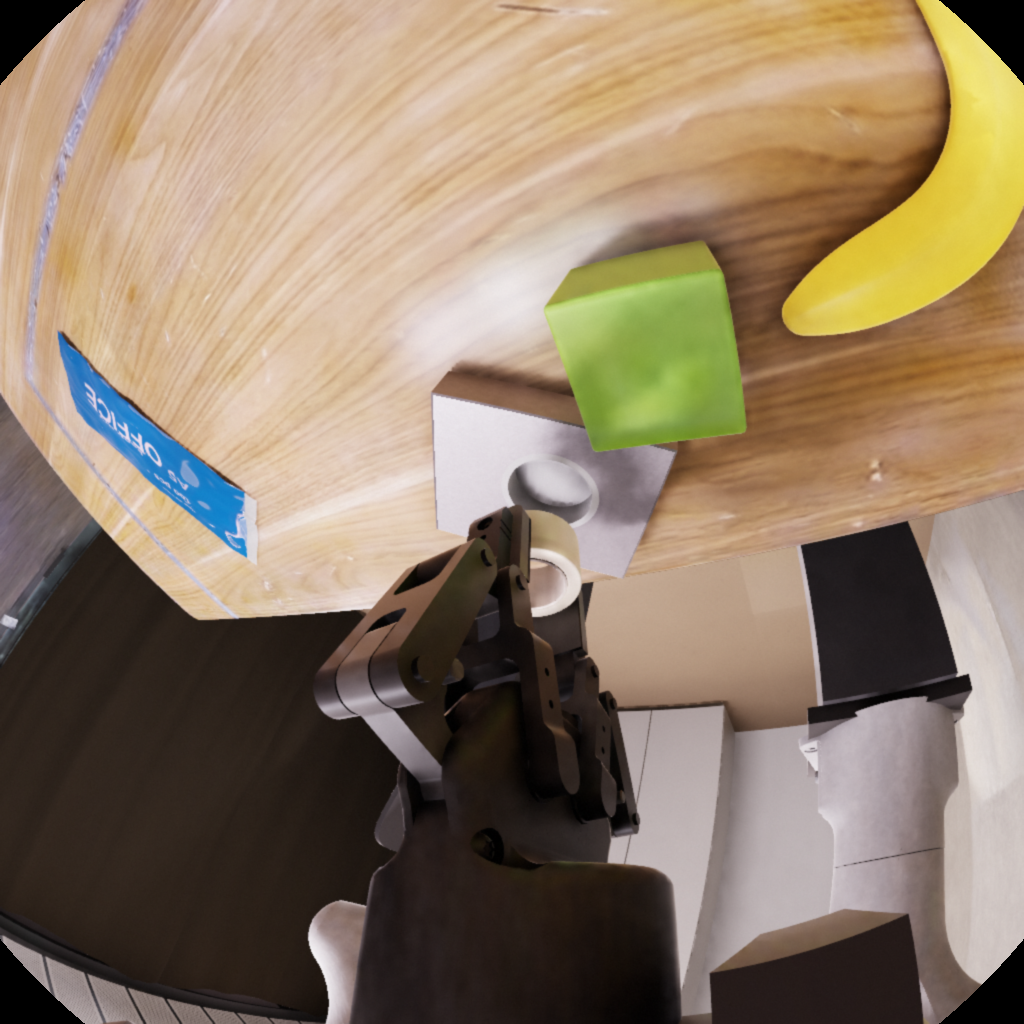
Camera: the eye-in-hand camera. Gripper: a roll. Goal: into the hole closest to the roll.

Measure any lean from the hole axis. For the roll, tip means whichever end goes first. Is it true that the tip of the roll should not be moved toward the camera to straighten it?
No
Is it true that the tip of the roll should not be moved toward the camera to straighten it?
No
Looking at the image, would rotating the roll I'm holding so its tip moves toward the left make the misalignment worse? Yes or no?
Yes
